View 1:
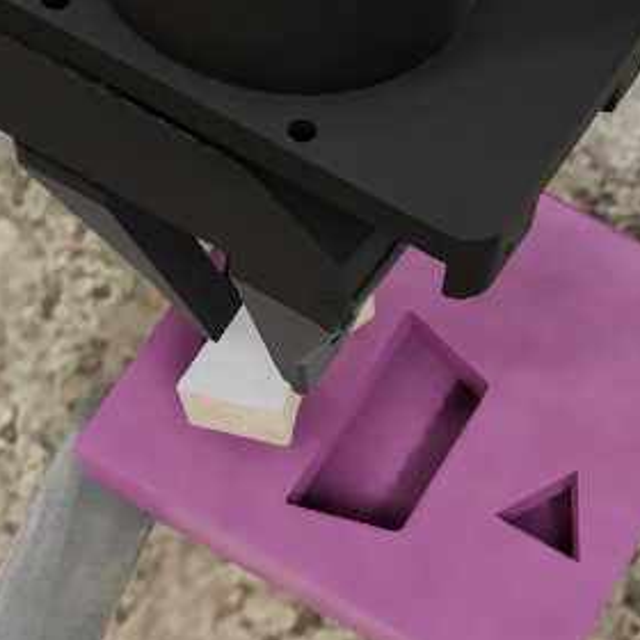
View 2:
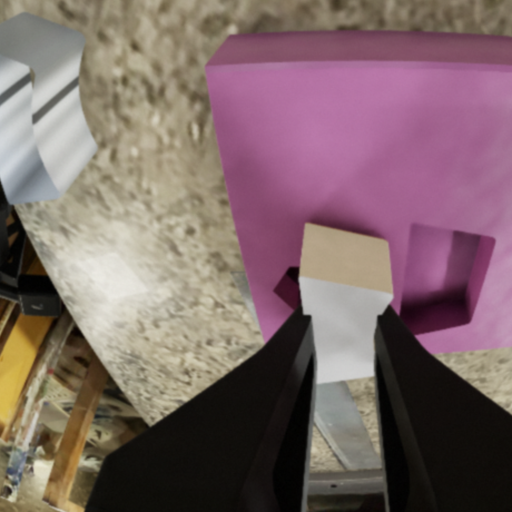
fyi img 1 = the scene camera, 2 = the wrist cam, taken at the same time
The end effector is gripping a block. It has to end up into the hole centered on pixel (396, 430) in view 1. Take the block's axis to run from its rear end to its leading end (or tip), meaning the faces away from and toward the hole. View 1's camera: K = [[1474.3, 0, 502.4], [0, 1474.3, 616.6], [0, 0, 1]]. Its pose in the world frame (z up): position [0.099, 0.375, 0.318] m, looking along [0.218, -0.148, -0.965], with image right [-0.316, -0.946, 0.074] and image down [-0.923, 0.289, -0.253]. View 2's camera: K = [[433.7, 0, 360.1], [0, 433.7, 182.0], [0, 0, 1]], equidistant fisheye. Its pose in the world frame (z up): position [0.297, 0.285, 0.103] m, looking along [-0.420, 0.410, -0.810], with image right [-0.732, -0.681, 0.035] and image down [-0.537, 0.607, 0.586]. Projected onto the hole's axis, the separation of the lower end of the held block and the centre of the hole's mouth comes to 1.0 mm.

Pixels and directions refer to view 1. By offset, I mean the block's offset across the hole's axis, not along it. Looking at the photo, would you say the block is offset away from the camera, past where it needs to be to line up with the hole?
Yes
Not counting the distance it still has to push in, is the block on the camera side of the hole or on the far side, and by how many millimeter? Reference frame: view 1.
On the far side, 18.1 mm.
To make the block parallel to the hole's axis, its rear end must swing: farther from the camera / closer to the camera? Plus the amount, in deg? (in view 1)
0.9° closer
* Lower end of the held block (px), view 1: [290, 356]
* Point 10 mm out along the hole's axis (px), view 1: [396, 412]
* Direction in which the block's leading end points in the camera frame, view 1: [-0.06, 0.27, 0.96]
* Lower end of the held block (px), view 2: [348, 287]
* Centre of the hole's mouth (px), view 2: [443, 287]
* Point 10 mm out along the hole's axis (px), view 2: [449, 314]
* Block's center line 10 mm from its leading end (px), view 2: [348, 315]
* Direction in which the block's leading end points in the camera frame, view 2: [-0.02, -0.58, 0.82]
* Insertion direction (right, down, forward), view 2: [-0.03, -0.59, 0.81]
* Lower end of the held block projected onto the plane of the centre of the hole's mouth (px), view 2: [348, 284]
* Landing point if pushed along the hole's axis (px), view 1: [291, 358]
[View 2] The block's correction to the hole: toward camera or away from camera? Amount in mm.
Away from camera, 6.8 mm.
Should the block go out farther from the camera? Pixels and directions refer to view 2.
Yes
